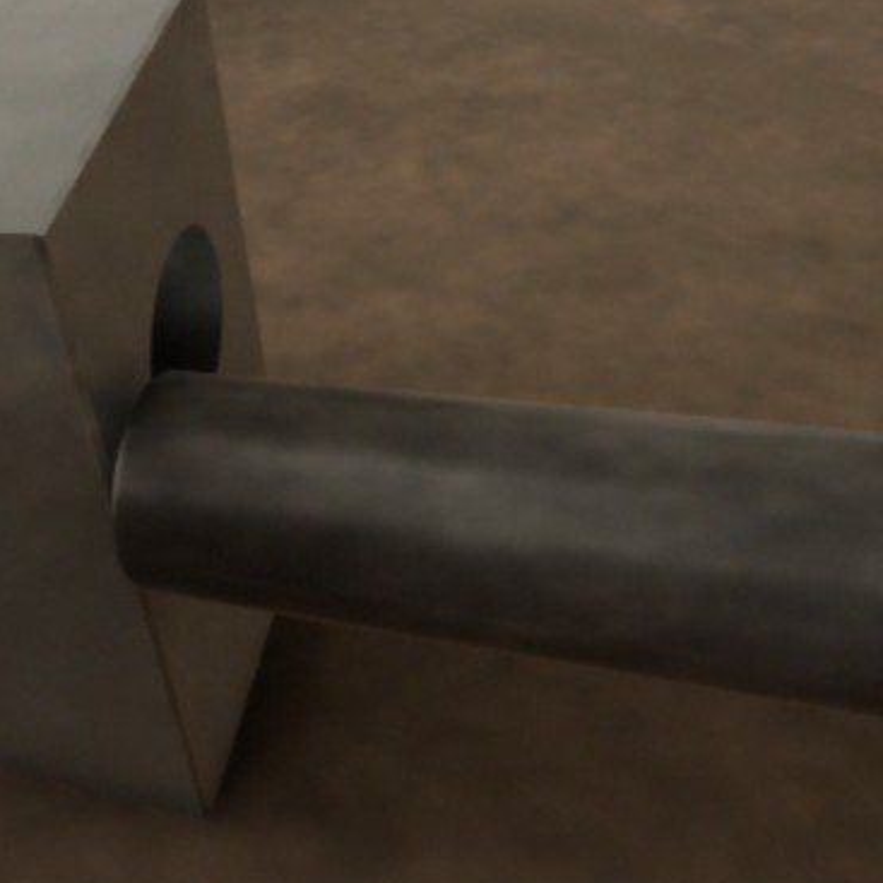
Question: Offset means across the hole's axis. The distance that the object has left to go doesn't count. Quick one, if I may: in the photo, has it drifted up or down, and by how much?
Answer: Down, 13.8 mm
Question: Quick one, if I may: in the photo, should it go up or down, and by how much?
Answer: Up, 13.8 mm
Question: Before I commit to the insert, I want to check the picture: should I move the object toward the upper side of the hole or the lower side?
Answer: Move it toward the upper side in the picture.
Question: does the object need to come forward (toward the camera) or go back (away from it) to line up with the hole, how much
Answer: back, 9.0 mm
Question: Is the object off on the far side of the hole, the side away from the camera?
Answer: No
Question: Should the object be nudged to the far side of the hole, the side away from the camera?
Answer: Yes
